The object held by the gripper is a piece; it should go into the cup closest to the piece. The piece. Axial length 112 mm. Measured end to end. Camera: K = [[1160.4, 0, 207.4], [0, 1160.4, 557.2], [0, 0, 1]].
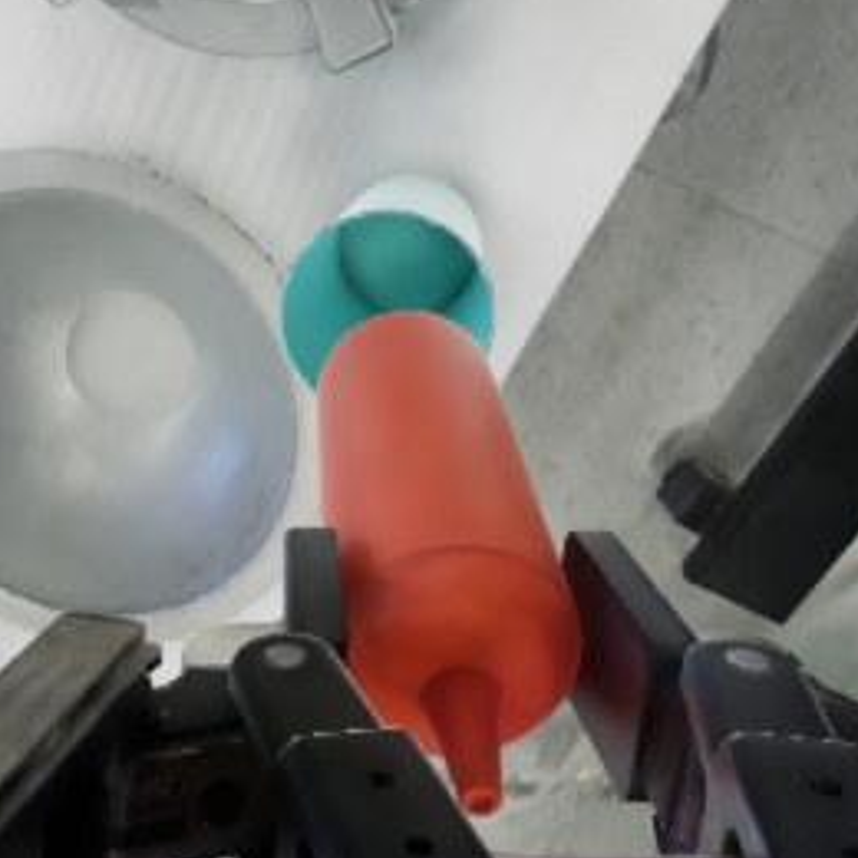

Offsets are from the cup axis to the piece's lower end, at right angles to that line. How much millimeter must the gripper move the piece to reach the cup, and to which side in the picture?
7.8 mm to the left
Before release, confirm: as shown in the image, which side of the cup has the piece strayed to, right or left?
Right
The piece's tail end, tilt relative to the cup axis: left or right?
right
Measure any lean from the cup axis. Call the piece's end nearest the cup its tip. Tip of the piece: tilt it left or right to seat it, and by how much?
Right by 10°
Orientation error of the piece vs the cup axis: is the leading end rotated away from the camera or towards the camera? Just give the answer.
towards
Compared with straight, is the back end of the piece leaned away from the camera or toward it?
Away from the camera
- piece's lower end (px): (403,390)
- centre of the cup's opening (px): (384,320)
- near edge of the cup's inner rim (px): (412,216)
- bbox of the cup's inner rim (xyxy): [281, 214, 490, 417]
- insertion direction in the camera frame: [0.23, -0.47, 0.85]
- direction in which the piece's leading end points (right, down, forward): [0.06, -0.55, 0.83]
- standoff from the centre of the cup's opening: 37.1 mm
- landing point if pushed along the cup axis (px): (416,333)
